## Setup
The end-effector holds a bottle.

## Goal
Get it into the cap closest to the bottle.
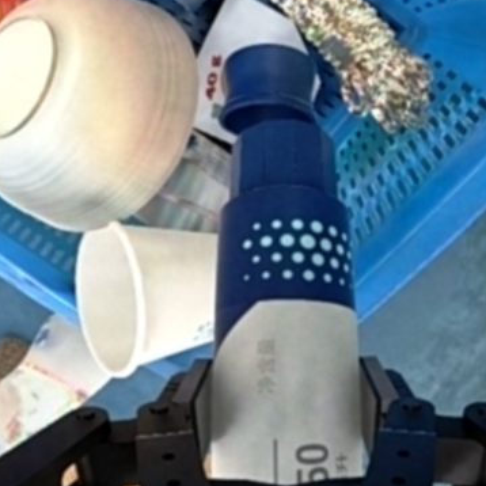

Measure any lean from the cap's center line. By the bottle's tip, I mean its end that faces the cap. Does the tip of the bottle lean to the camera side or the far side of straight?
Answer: It leans to the far side, by 14°.

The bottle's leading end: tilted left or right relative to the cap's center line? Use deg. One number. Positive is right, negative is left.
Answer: -1

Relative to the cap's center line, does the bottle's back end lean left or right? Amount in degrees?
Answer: Right, 1 degree

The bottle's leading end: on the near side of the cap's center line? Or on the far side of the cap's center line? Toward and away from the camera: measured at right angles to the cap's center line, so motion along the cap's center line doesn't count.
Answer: Near side

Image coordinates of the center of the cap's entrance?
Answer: (267, 123)

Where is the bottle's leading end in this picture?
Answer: (284, 150)

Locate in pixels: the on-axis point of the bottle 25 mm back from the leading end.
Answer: (284, 204)

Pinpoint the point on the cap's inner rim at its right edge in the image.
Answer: (312, 125)

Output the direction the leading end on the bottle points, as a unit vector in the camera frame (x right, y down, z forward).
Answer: [-0.01, -0.93, 0.37]

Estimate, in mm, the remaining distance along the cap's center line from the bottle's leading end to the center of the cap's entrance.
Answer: 25.0 mm

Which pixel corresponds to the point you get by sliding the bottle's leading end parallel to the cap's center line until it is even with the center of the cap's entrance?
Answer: (285, 95)

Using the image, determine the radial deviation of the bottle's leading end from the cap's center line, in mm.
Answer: 30.8 mm
